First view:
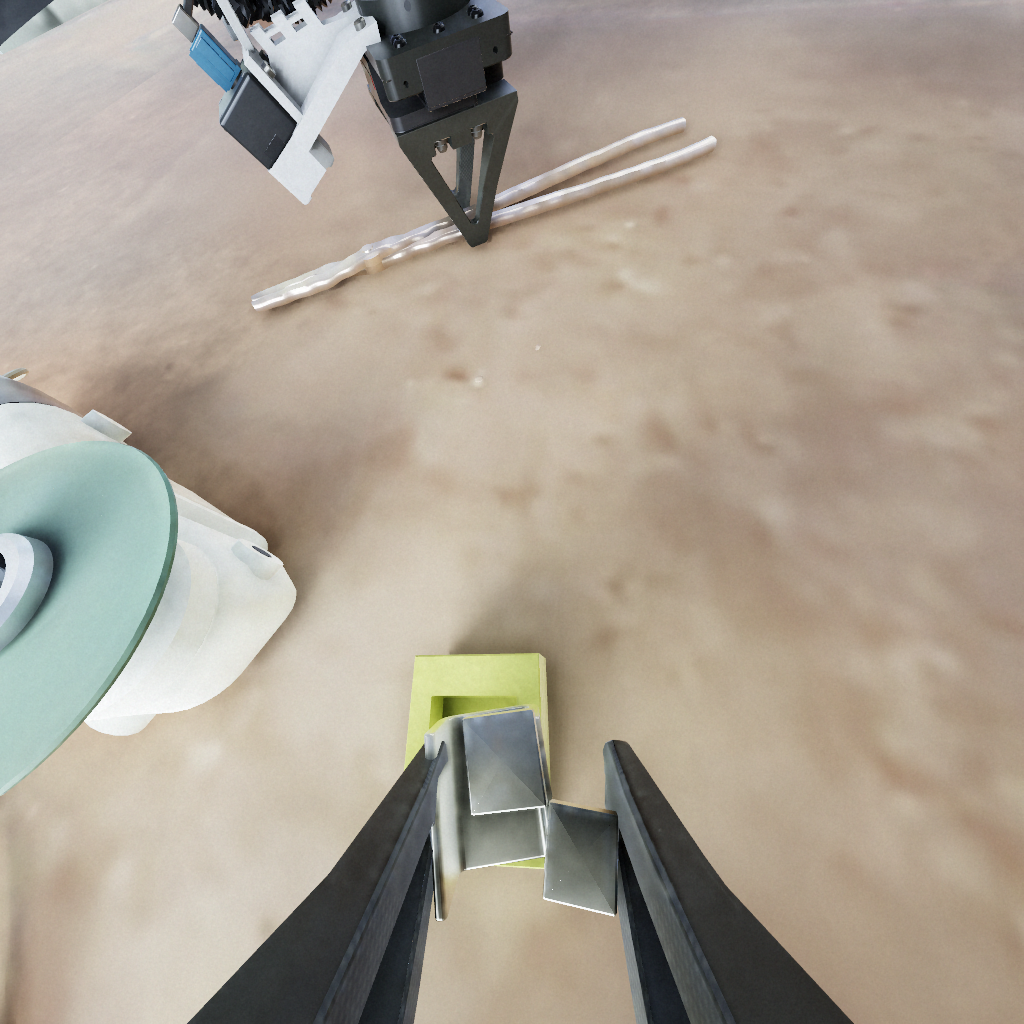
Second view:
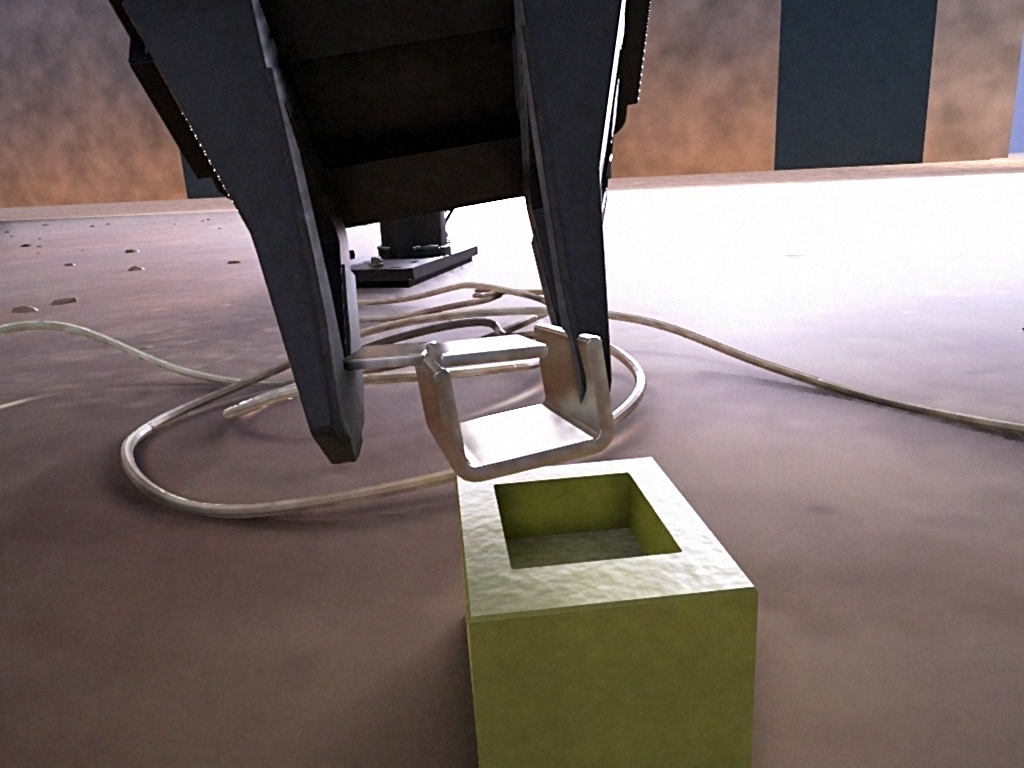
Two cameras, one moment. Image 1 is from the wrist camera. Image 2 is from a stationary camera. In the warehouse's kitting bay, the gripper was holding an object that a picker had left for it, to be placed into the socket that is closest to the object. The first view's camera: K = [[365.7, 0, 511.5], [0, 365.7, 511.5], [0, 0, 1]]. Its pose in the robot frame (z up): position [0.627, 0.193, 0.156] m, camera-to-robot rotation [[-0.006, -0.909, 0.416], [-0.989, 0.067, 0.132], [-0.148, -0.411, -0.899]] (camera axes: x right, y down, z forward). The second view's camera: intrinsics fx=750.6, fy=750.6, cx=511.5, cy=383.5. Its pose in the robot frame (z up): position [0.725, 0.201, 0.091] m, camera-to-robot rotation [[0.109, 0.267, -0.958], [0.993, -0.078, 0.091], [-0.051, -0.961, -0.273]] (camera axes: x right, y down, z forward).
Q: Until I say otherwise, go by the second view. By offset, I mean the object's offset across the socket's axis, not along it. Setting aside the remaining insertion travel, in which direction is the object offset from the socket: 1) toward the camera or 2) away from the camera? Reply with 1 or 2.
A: 2
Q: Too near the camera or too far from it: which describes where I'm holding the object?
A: Too far from it.
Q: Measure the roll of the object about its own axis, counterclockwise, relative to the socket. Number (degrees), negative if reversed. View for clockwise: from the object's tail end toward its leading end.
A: 8
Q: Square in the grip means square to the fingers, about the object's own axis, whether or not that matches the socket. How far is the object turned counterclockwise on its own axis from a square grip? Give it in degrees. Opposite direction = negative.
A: 9
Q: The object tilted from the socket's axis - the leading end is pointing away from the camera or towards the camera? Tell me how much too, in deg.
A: Towards, 5 degrees
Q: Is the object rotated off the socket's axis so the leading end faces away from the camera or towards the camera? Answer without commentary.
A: Towards
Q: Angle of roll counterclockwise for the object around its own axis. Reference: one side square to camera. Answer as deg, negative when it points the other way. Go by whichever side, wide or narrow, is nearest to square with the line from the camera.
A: 11
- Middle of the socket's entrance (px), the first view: (471, 759)
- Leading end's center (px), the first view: (497, 779)
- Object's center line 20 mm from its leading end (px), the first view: (490, 816)
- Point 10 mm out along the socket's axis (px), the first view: (461, 766)
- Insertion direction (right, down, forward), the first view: [0.15, 0.41, 0.90]
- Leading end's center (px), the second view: (515, 445)
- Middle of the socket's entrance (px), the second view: (577, 514)
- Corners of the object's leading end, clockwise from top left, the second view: (434, 441), (555, 413), (613, 450), (461, 487)
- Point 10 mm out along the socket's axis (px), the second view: (576, 461)
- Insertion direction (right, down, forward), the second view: [0.05, 0.96, 0.27]
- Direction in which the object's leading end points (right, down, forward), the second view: [0.18, 0.97, 0.18]
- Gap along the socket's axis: 13 mm
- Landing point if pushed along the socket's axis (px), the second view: (518, 515)
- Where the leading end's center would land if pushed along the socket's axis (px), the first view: (505, 768)
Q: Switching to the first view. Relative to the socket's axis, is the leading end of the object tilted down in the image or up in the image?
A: Up
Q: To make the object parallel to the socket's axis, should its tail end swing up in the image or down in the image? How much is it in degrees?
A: Up, 6 degrees
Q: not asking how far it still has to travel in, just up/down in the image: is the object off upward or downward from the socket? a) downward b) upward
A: a
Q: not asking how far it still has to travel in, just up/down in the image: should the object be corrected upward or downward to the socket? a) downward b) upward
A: b
